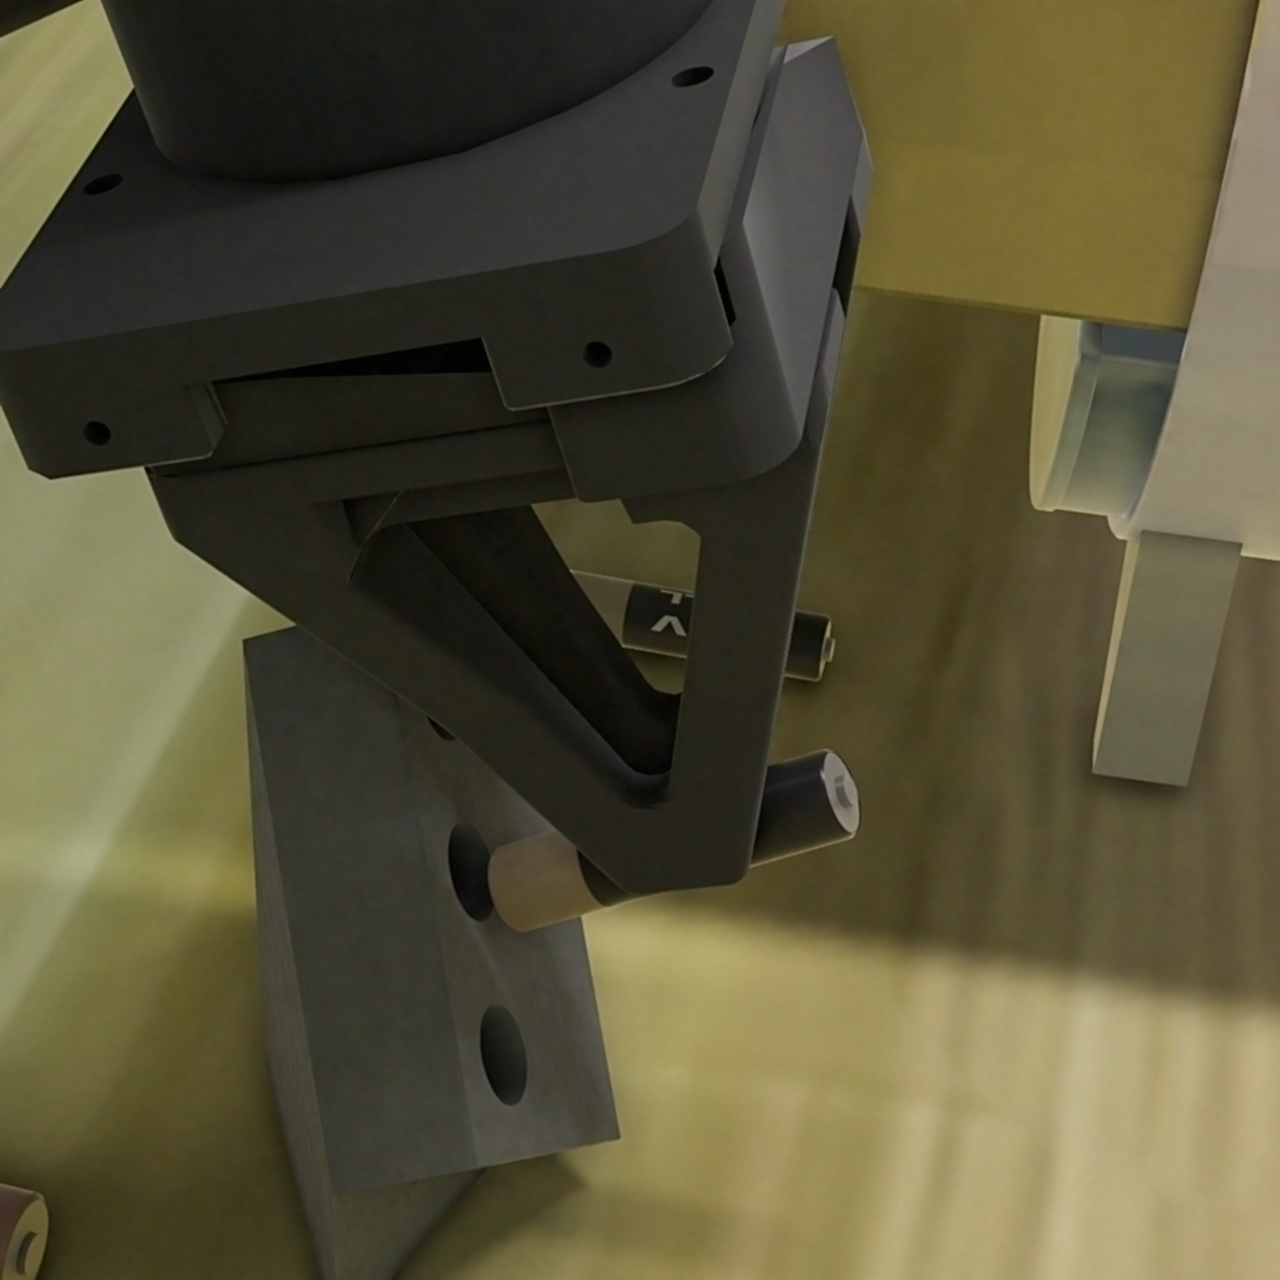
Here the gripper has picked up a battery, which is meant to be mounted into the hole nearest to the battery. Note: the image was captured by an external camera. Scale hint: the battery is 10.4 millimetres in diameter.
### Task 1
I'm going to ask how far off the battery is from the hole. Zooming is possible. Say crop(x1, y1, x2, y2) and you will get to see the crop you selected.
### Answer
crop(390, 790, 620, 1020)
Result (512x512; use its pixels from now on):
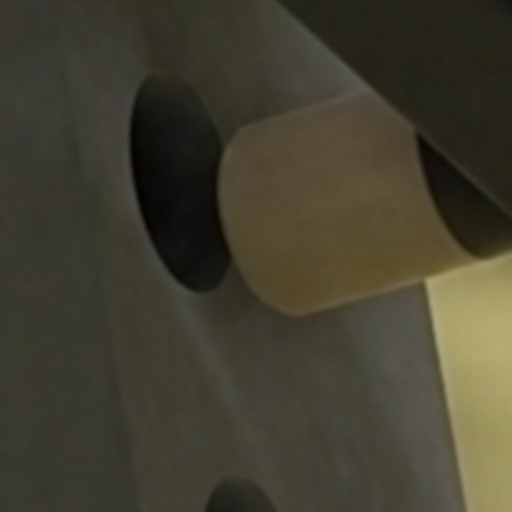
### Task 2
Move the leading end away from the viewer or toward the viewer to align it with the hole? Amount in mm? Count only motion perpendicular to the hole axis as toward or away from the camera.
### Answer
1.9 mm toward
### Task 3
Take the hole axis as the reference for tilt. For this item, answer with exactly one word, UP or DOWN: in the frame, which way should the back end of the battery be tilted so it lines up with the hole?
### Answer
DOWN
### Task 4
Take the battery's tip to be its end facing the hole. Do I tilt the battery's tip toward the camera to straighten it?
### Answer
Yes.
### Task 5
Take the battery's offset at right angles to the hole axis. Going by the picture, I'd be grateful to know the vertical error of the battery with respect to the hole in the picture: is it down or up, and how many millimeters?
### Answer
Down, 3.0 mm
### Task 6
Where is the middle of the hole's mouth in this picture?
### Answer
(182, 181)
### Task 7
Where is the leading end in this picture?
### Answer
(264, 222)
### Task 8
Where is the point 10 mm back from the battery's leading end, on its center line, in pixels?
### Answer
(428, 174)
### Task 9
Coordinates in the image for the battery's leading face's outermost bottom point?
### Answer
(290, 318)
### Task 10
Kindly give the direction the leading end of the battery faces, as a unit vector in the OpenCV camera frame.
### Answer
[-0.87, 0.28, 0.39]
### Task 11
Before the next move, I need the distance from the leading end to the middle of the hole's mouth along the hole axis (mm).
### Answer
3.2
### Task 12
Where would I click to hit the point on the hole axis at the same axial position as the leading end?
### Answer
(237, 169)
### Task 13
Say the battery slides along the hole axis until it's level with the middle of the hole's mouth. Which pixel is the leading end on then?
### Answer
(210, 234)
